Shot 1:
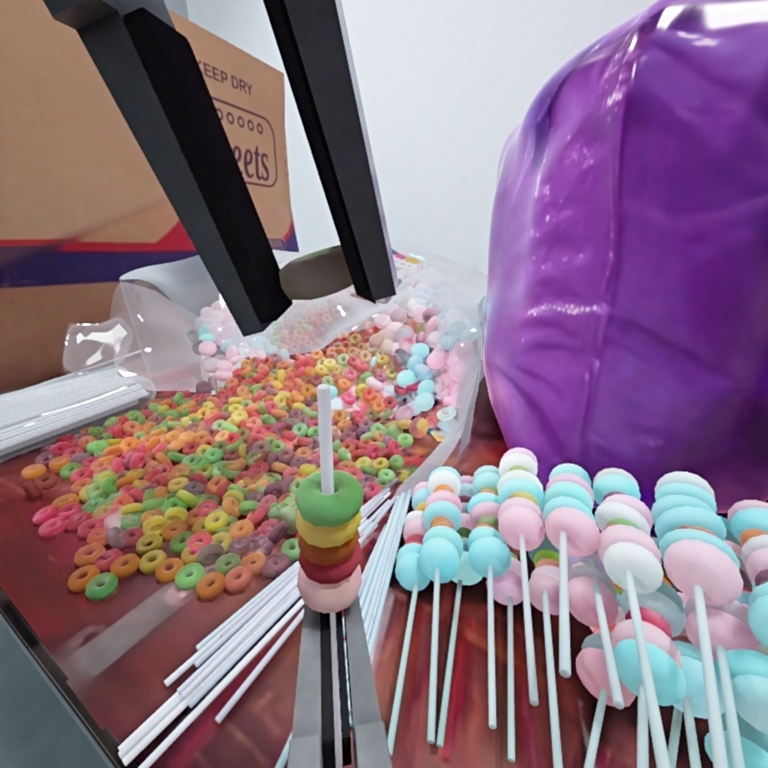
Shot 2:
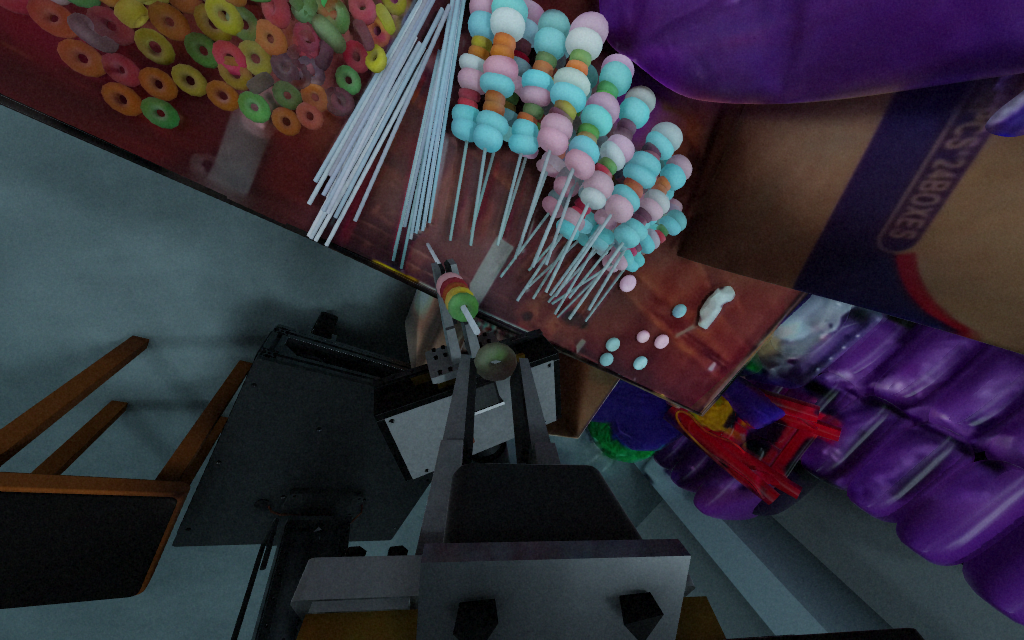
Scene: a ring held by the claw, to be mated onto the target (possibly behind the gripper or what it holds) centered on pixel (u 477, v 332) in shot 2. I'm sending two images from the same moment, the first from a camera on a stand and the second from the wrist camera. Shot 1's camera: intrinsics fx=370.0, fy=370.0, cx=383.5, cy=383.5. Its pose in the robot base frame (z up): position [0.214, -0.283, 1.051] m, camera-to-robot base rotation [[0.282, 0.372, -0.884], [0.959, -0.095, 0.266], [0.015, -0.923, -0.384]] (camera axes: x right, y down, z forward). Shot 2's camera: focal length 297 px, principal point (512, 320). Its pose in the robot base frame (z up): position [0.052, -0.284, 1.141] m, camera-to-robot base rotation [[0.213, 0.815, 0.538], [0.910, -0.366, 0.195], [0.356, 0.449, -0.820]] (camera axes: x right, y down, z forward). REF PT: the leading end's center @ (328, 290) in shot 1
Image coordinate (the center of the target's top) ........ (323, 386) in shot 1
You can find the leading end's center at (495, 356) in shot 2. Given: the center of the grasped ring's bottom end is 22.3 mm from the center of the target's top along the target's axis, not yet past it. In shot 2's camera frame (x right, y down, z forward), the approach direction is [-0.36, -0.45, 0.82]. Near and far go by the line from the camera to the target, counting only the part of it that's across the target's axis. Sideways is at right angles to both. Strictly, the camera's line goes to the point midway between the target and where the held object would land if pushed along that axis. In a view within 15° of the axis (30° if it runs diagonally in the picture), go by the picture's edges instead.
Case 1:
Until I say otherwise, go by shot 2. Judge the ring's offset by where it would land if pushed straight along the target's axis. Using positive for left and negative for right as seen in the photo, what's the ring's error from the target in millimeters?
-2 mm

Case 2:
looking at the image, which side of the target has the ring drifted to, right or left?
right

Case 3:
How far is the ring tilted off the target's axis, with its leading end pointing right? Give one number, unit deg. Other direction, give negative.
17

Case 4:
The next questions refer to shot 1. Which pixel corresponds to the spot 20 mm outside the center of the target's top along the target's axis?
(318, 300)

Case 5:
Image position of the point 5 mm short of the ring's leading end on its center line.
(320, 266)

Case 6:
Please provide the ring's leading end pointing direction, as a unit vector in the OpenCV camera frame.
[0.28, 0.86, 0.44]

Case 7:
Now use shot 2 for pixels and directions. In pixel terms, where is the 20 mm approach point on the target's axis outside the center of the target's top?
(489, 354)

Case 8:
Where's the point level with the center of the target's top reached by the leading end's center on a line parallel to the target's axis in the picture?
(481, 331)

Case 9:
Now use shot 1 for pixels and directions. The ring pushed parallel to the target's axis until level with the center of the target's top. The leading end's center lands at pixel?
(332, 386)
